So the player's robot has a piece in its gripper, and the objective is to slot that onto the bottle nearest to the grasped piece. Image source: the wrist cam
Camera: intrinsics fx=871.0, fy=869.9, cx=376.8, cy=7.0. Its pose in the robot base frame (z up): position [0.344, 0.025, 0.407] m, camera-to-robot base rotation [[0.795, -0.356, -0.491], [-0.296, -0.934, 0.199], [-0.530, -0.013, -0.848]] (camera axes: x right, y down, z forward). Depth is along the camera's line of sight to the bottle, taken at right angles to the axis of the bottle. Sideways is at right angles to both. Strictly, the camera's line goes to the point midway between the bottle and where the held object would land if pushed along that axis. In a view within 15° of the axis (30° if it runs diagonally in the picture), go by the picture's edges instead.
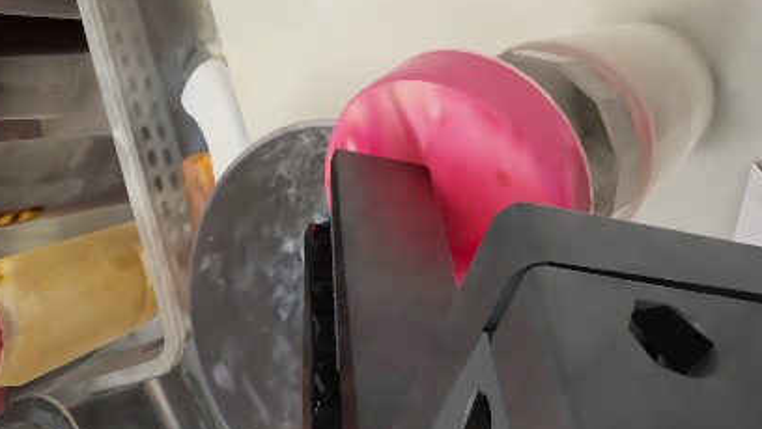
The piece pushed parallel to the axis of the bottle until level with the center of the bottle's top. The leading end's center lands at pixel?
(514, 160)
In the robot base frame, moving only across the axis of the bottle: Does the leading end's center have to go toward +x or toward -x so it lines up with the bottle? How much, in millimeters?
+x, 0.6 mm
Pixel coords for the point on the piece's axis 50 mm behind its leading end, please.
(334, 270)
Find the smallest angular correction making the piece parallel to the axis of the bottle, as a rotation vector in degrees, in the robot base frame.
[-10, 9, 0]
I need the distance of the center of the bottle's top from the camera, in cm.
23.1 cm
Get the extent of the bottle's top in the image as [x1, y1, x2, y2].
[423, 53, 619, 263]
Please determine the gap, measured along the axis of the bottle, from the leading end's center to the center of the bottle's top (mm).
26.9 mm
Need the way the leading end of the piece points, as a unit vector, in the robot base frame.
[0.15, 0.17, -0.97]
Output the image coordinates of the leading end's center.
(468, 175)
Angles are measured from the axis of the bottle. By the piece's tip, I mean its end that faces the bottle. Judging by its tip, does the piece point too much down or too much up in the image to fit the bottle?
up
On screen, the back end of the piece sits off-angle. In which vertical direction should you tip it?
Up
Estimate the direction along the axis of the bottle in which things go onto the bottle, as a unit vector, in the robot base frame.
[0.00, 0.00, -1.00]
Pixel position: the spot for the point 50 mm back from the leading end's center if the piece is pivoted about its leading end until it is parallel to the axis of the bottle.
(348, 216)
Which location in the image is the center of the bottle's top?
(516, 158)
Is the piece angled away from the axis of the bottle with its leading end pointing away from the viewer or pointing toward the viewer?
toward
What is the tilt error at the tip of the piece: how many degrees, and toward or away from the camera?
9° toward the camera
